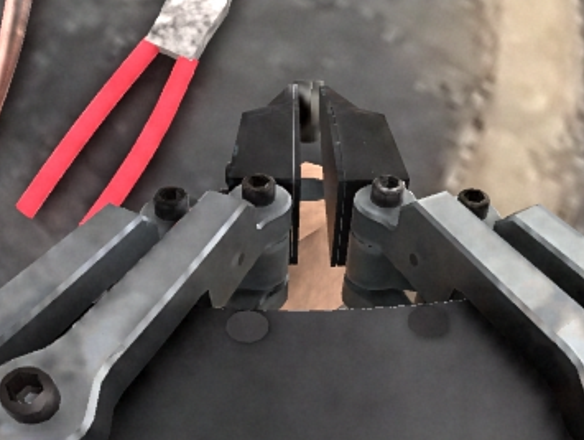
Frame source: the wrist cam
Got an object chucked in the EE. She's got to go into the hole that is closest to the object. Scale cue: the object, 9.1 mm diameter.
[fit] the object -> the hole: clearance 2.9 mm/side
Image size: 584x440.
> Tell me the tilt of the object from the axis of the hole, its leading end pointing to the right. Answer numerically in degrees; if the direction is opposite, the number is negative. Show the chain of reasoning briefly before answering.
Leading end at (307, 140)
10 mm back along its center line: (307, 106)
If it were straight, that would be at (307, 107)
The difference has a component of 0.2 px to the left
At about 3.4 px/mm, that's 0.2 / 3.4 = 0.1 mm
Its back end leans asin(0.1 / 10) = 1° that way, so its leading end points to the right
Answer: 1
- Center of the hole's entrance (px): (307, 188)
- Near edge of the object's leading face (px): (306, 142)
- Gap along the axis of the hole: 16.9 mm
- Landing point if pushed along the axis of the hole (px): (305, 192)
